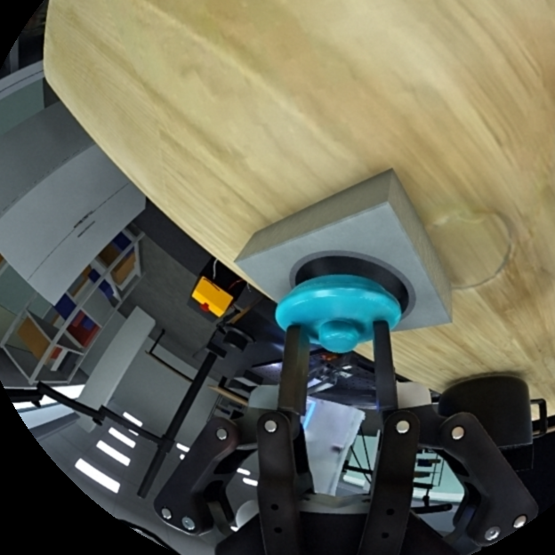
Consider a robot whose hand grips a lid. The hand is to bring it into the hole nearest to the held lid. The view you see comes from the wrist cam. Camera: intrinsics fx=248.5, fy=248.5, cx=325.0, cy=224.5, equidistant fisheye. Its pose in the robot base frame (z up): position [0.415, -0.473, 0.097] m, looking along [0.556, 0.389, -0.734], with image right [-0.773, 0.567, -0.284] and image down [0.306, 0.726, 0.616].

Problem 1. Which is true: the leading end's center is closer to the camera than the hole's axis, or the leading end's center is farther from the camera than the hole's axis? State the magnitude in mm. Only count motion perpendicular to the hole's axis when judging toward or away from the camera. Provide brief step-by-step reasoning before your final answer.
Leading end at (337, 303), hole at (349, 296)
Gap along the axis ≈ 6.8 mm
Pushed straight in, it lands at (341, 292)
Its miss has a component of 1.9 px closer to the camera
Scale that way ≈ 1.12 px/mm
Offset = 1.9 / 1.12 = 1.7 mm
Answer: 1.7 mm closer

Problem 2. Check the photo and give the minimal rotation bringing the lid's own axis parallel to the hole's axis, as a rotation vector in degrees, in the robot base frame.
[10, 12, 0]

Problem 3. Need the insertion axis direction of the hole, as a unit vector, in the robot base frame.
[0.00, 0.00, -1.00]

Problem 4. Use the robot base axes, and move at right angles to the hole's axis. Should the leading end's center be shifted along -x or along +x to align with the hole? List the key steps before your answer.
Move right ≈ 4.7 mm, along [-0.74, 0.67, 0.00]
Move farther from the camera ≈ 1.7 mm, along [0.67, 0.74, 0.00]
x: 4.7 × -0.74 + 1.7 × 0.67 = -2.3 mm
Answer: -x

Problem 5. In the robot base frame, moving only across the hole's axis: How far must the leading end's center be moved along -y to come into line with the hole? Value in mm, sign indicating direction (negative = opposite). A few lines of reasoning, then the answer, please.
Move right ≈ 4.7 mm, along [-0.74, 0.67, 0.00]
Move farther from the camera ≈ 1.7 mm, along [0.67, 0.74, 0.00]
y: 4.7 × 0.67 + 1.7 × 0.74 = 4.4 mm
Answer: -4.4

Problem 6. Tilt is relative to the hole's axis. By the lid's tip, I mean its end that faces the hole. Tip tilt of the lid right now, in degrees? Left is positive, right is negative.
+16°

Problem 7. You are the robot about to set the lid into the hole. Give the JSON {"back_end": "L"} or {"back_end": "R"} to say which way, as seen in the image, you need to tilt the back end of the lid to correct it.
{"back_end": "L"}

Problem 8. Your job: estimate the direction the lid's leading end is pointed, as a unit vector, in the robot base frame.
[0.20, -0.18, -0.96]
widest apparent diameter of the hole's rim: 116 px
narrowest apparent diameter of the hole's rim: 66 px
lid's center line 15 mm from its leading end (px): (338, 331)
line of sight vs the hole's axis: 56°
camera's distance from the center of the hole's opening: 12.5 cm
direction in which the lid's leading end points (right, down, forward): [0.02, -0.66, 0.75]
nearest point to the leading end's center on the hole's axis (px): (346, 307)
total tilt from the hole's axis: 16°
